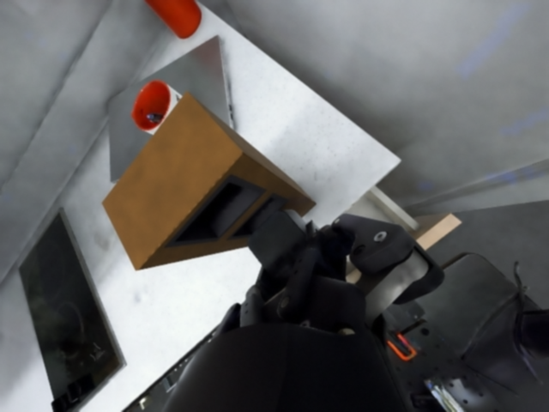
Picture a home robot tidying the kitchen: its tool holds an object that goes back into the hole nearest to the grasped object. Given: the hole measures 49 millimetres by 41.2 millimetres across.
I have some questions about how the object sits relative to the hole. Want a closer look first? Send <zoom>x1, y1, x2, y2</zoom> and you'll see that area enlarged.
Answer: <zoom>220, 160, 340, 280</zoom>
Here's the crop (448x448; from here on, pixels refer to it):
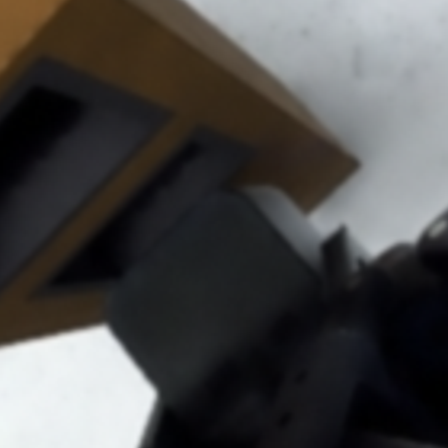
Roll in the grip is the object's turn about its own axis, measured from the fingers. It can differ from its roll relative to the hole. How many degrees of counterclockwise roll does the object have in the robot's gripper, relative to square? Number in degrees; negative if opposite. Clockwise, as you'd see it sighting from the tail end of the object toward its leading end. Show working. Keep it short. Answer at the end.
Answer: Across its leading end, its midline runs from (133, 283) to (239, 182)
Square in the fingers, that would run from (133, 283) to (239, 182)
So it's rolled about 0°
Final answer: 0
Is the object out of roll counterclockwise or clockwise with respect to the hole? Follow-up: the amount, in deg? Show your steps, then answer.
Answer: Across its leading end, its midline runs from (133, 283) to (239, 182)
Matched to the hole, that would run from (132, 283) to (239, 182)
So it's rolled about 2° counterclockwise
Final answer: counterclockwise, 2°
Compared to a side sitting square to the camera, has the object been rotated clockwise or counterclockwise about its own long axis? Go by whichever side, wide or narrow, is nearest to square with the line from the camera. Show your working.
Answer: Across its leading end, its midline runs from (133, 283) to (239, 182)
Square to the camera, that would run from (125, 283) to (243, 185)
So it's rolled about 18° counterclockwise
Final answer: counterclockwise
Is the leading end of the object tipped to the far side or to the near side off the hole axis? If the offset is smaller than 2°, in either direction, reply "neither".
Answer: near side
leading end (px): (185, 234)
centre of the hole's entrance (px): (153, 218)
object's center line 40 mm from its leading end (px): (286, 355)
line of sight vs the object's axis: 79°
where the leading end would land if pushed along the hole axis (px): (169, 216)
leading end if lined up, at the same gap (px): (169, 237)
